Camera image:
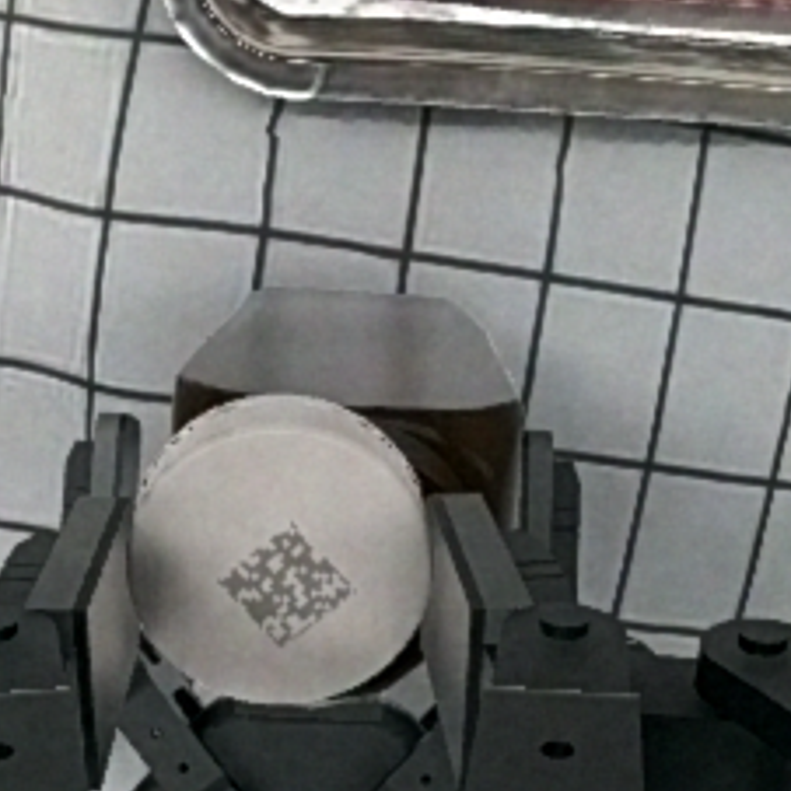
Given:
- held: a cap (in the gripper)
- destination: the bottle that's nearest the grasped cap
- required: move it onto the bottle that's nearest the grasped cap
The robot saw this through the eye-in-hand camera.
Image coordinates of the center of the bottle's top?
[336, 600]
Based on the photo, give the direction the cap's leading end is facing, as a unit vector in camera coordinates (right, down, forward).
[0.02, -0.12, 0.99]
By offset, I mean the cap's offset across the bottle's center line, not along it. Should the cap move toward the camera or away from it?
away
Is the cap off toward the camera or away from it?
toward
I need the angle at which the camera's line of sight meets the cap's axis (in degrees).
20.2°
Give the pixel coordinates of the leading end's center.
[280, 536]
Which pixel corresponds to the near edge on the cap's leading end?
[295, 394]
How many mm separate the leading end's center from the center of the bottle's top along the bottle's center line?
13 mm
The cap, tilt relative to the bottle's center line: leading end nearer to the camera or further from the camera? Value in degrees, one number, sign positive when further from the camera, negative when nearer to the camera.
-0.6
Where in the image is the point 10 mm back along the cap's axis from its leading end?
[279, 563]
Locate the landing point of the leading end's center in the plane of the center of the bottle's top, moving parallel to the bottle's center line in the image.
[286, 505]
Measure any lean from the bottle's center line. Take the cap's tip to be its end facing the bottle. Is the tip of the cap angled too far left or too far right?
Too far left
